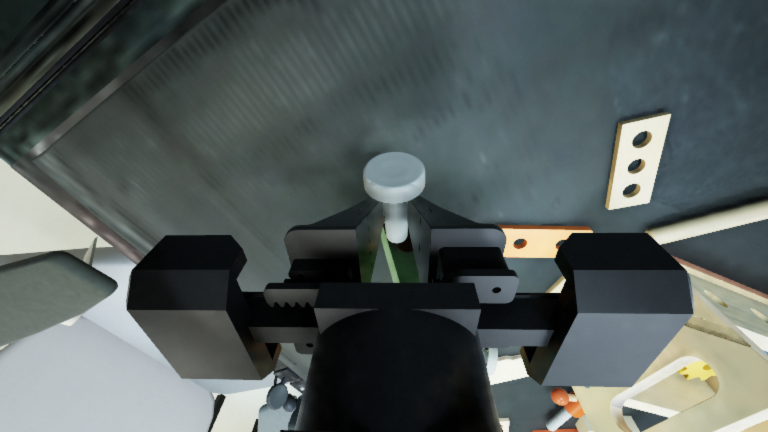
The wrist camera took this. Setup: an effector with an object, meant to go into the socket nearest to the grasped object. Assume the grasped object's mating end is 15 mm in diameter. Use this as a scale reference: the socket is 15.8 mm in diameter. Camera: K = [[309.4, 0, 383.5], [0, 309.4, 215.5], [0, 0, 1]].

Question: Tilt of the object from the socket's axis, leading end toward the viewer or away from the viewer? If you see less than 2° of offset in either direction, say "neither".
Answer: Toward
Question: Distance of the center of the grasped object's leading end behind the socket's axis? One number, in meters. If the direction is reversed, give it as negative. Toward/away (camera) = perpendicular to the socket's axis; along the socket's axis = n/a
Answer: 0.0015
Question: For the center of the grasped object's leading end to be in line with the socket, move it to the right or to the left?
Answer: Right
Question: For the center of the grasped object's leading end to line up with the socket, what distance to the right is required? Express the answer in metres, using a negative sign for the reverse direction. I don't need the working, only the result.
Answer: 0.0067
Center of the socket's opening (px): (407, 241)
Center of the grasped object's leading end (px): (396, 235)
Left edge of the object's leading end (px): (386, 235)
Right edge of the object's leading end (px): (407, 235)
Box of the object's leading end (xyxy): [386, 227, 407, 243]
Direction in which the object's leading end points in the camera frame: [0.06, 0.69, 0.72]
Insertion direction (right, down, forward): [0.05, 0.65, 0.76]
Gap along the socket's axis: 0.0052 m
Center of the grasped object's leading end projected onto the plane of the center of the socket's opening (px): (397, 240)
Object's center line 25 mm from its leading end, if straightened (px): (395, 209)
